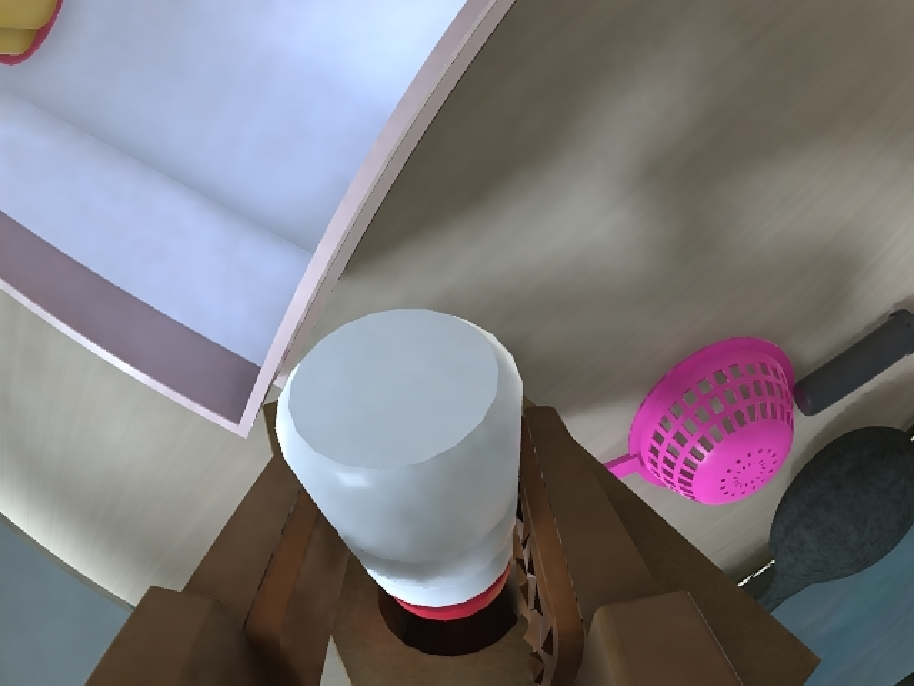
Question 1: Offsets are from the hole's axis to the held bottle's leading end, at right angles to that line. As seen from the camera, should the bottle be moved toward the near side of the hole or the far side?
near
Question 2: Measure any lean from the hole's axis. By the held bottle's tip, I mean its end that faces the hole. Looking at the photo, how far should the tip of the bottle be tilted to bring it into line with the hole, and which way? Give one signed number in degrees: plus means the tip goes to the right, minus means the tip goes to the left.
-2.2°
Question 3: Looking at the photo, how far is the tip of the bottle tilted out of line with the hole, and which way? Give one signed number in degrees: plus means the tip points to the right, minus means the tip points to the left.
2.2°
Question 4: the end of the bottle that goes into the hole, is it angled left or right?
right
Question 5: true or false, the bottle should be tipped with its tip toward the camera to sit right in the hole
true
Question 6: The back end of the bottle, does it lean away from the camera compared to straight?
No
